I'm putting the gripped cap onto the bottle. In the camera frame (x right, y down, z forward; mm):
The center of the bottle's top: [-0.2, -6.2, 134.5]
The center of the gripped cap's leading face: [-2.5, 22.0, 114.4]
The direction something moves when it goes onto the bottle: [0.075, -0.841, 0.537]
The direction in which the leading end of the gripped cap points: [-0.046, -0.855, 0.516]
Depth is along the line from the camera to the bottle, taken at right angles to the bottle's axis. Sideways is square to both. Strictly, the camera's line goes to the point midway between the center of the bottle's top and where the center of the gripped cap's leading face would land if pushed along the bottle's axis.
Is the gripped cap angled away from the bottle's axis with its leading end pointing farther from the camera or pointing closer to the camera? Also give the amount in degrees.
1° closer
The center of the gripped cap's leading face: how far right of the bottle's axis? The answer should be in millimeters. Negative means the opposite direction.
0
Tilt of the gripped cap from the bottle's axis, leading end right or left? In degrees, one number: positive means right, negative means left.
-7
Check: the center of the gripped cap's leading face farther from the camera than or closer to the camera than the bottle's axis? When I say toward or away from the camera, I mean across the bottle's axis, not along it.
Closer
